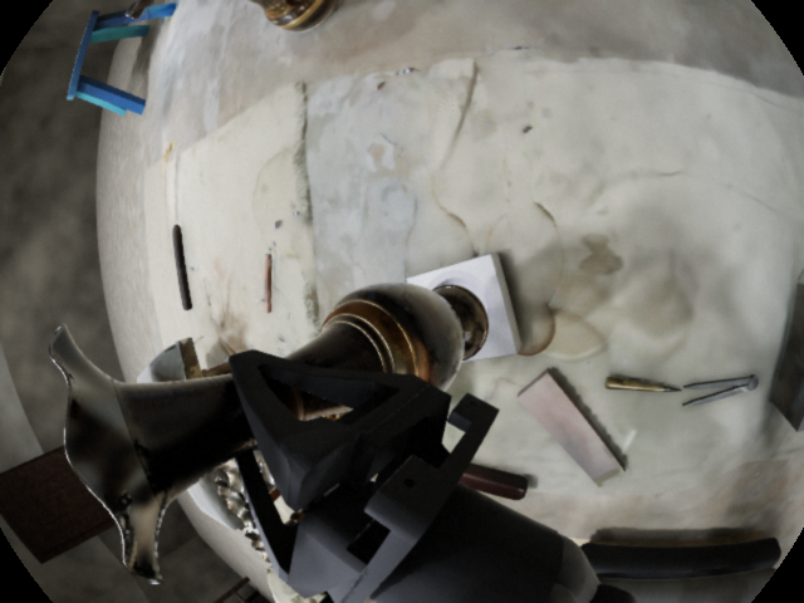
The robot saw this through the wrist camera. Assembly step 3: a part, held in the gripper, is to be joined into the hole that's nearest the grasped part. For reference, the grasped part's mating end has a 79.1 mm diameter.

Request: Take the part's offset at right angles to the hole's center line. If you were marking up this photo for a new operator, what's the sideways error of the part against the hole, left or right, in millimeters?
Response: Right, 27.2 mm

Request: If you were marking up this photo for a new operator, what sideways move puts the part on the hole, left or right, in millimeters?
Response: Left, 27.2 mm

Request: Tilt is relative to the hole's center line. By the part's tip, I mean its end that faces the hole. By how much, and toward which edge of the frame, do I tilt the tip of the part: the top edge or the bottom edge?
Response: 5.1° toward the top edge

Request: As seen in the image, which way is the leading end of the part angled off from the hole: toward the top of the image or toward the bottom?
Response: bottom

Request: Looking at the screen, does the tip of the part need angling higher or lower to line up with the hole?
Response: Higher

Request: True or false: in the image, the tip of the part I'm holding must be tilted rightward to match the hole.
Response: False

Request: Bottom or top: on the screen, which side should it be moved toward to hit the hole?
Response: bottom

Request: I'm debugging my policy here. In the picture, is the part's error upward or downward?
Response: Upward

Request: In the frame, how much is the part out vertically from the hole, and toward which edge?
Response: 11.8 mm, toward the top edge
